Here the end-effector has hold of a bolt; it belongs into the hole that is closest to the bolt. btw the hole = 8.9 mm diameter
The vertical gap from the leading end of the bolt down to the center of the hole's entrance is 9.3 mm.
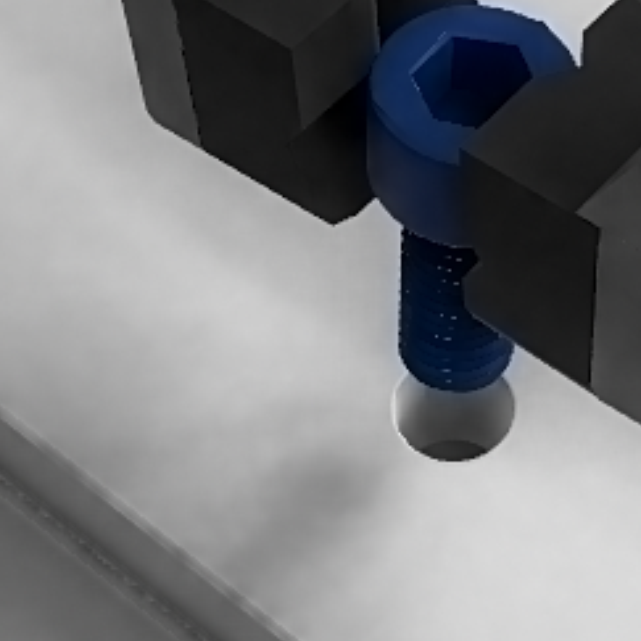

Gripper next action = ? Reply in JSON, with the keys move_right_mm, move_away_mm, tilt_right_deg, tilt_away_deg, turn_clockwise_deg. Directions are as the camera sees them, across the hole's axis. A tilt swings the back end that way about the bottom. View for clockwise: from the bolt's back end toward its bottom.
{"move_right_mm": -0.2, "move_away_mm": 0.4, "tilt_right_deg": -2, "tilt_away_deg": -4, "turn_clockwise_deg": 0}
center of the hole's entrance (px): [453, 407]
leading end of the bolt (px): [456, 349]
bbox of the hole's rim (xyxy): [394, 355, 512, 459]
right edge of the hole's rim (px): [513, 407]
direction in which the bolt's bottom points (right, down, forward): [-0.02, 0.49, 0.87]
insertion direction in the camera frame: [0.02, 0.43, 0.90]
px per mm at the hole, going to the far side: 11.6
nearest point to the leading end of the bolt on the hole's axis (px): [453, 344]
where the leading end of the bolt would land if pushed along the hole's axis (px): [455, 411]
